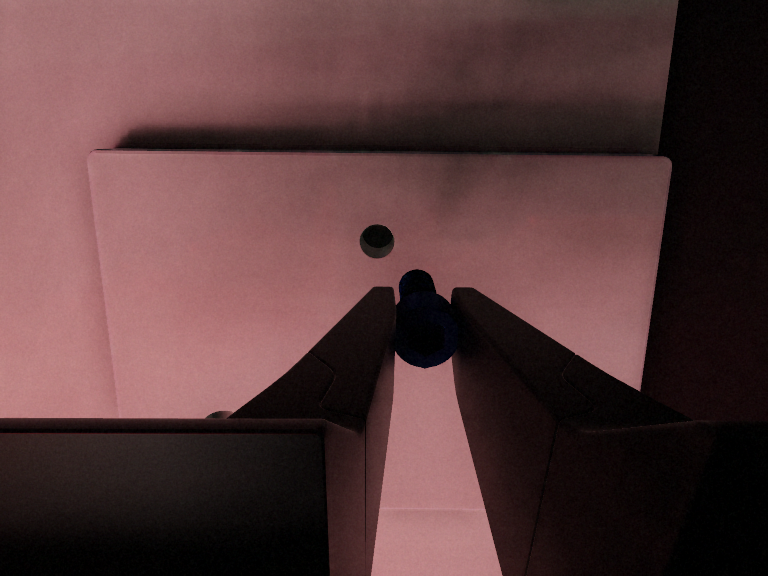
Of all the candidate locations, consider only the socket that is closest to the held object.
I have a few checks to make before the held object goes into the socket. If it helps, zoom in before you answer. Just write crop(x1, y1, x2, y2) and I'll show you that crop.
crop(310, 200, 500, 390)
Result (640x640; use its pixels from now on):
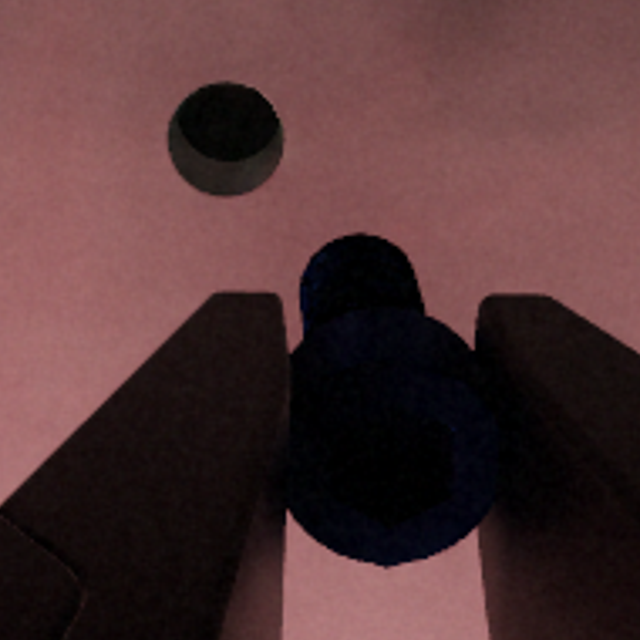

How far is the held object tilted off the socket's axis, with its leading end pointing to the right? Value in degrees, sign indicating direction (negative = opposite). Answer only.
-1

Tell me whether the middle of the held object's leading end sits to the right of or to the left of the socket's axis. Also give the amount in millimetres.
9 mm right

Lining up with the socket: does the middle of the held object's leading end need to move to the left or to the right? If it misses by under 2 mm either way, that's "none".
left

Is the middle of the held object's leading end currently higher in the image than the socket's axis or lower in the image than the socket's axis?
lower

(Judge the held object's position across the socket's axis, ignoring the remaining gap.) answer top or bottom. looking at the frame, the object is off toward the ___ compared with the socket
bottom

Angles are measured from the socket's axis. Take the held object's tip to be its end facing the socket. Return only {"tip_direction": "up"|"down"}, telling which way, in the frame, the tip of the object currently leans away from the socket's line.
{"tip_direction": "up"}

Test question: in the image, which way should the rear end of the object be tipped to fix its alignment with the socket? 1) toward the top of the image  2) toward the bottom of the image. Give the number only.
1
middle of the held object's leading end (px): (357, 287)
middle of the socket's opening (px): (226, 139)
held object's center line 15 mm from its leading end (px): (373, 370)
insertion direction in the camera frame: [0.01, -0.26, 0.97]
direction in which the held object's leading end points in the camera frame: [-0.01, -0.34, 0.94]

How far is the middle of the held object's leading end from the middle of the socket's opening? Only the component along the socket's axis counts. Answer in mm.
Can't tell exactly from nearly end-on: probably 7 to 23 mm. A look from the side would help.
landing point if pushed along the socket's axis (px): (344, 219)
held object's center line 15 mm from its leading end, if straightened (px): (370, 350)
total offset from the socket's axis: 11 mm
